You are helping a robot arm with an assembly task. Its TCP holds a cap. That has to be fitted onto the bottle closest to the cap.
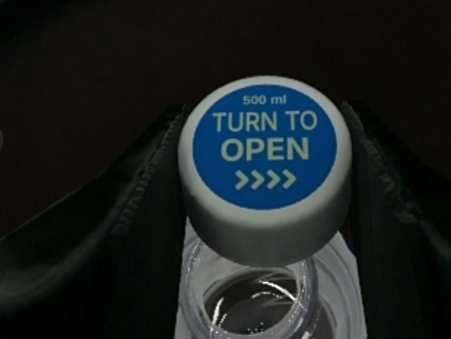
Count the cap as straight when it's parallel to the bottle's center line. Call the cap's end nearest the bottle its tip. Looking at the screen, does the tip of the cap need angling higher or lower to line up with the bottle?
Higher

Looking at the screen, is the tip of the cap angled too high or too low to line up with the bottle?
Too low

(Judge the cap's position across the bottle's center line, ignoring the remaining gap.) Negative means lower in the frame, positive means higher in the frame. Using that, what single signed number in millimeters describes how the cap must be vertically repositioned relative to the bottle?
-12.2 mm

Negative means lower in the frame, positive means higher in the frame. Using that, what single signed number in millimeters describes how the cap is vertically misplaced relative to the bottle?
+12.2 mm

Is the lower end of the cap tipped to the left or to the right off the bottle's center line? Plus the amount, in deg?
right, 1 deg

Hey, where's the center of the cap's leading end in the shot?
(267, 186)

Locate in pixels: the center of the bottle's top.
(246, 275)

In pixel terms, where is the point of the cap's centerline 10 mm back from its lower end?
(265, 158)

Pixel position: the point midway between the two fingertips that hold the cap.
(265, 96)

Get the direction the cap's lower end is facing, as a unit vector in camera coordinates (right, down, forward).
[0.02, 0.69, 0.72]

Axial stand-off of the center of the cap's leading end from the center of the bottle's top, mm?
Unclear when looking along the axis: roughly 13 to 30 mm. A look from the side would help.

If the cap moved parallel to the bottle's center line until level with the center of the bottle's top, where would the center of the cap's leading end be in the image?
(269, 214)

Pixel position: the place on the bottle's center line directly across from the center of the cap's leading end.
(241, 255)
